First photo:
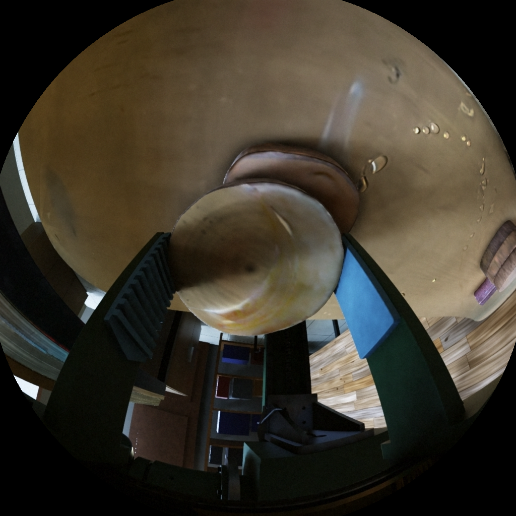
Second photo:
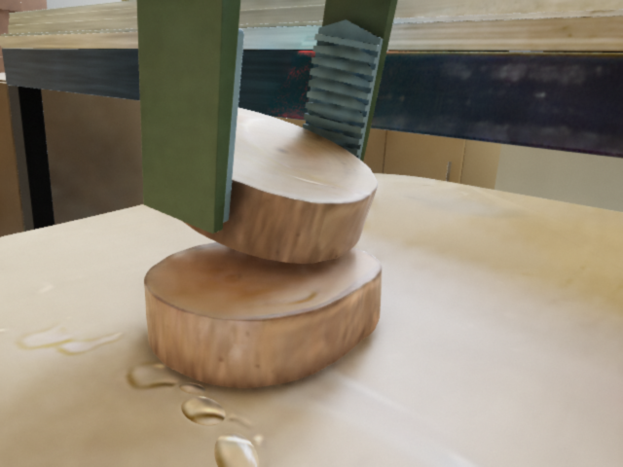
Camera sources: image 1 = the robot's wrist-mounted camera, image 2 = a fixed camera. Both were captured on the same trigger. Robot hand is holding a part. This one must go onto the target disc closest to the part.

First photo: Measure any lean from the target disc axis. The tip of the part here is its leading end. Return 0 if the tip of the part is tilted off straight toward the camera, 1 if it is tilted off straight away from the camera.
1
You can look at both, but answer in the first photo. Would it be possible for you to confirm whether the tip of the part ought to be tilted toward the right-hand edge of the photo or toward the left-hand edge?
It ought to be tilted toward the right-hand edge.
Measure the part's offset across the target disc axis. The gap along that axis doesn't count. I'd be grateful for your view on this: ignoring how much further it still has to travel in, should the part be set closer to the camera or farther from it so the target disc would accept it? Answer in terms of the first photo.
closer
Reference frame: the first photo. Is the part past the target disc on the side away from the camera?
Yes
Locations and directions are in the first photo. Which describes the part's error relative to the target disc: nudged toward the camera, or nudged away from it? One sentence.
It's nudged away from the camera.
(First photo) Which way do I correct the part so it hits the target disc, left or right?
right
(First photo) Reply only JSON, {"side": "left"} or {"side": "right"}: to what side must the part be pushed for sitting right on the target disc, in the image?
{"side": "right"}
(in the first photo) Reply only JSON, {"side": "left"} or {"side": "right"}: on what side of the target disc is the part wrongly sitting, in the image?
{"side": "left"}
